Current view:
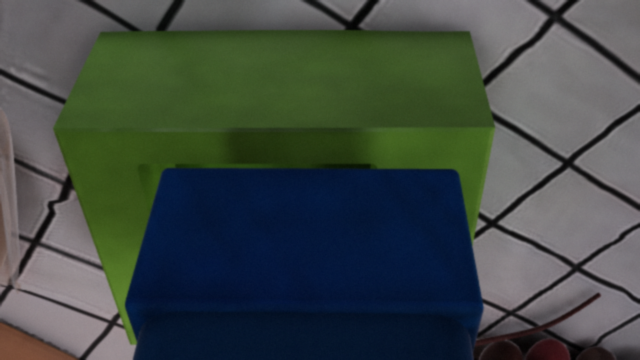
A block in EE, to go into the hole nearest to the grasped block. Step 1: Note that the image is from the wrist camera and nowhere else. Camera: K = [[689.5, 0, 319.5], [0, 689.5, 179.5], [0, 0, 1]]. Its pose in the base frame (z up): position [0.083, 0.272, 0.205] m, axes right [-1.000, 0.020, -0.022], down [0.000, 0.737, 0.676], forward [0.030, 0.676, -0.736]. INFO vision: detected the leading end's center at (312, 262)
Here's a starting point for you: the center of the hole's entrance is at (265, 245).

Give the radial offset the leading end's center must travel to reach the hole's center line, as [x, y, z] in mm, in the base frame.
[15.9, 26.3, 0.0]
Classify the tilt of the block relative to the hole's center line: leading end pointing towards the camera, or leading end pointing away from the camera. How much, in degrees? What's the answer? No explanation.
0°
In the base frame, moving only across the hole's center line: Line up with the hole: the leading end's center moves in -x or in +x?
+x
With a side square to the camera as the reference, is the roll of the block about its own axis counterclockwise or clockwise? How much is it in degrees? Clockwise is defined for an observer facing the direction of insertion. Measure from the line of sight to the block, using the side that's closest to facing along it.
Counterclockwise, 3°
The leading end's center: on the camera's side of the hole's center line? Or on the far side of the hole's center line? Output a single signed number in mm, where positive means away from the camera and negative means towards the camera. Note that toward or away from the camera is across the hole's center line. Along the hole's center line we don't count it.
-27.8
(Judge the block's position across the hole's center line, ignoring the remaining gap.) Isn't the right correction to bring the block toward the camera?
No
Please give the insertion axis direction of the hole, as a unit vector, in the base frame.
[0.00, 0.00, -1.00]
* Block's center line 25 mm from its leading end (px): (309, 350)
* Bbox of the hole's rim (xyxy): [136, 163, 377, 311]
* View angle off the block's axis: 50°
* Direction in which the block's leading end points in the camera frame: [0.02, -0.68, 0.73]
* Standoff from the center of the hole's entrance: 29.1 mm
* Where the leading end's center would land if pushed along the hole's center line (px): (315, 181)
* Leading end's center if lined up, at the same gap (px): (256, 325)
